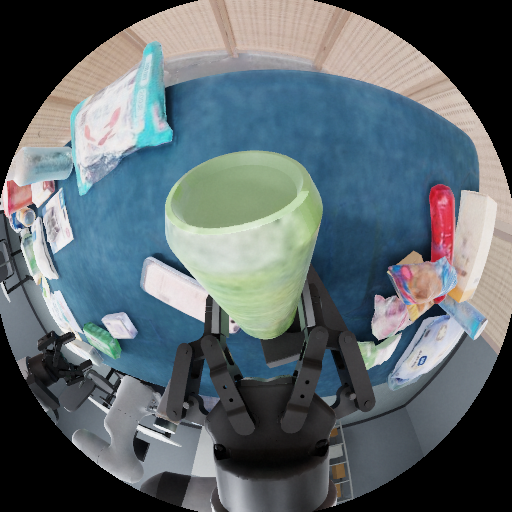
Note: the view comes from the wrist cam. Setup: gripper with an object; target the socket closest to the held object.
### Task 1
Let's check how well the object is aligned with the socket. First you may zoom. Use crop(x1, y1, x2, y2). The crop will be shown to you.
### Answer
crop(140, 150, 420, 430)
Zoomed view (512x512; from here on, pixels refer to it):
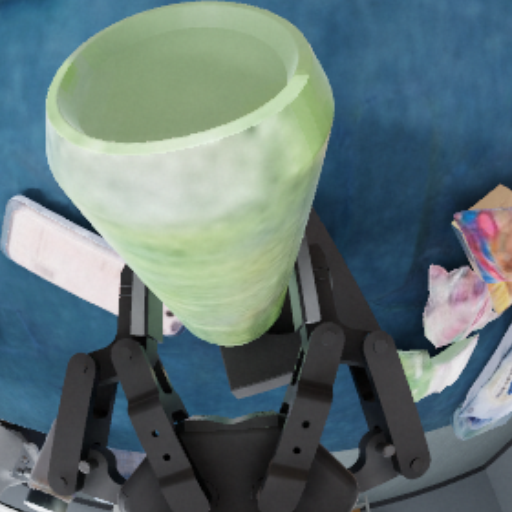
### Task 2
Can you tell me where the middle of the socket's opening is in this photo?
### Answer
(279, 284)
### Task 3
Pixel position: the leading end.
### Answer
(230, 299)
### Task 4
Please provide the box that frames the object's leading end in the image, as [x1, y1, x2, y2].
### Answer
[183, 256, 278, 346]
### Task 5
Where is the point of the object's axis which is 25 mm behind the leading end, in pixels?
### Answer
(227, 285)
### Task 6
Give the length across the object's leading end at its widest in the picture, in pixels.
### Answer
96 px
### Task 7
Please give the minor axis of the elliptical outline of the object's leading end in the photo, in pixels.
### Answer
90 px
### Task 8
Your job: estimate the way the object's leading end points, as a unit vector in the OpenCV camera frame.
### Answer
[0.12, 0.56, 0.82]
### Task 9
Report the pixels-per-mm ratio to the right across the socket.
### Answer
1.7
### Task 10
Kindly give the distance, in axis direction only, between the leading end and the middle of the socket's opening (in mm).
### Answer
7.1 mm
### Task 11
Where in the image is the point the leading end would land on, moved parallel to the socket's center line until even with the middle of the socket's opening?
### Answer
(232, 304)
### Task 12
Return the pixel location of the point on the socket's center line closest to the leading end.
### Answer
(279, 278)
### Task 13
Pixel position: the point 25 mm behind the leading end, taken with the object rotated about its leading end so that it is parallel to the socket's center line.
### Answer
(223, 276)
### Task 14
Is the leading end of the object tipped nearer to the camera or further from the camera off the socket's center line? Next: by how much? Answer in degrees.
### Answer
further, 11 deg
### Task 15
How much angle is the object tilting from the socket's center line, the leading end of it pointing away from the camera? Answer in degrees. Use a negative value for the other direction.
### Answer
11
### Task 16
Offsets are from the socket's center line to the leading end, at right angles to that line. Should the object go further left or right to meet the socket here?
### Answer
right
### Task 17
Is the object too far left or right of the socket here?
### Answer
left
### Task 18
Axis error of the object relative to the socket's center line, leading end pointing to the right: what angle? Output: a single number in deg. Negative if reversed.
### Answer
-3
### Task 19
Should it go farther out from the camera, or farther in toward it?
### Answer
Farther out from the camera, 7.1 mm.
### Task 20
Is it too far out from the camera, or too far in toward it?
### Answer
Too far in toward the camera, 7.1 mm.
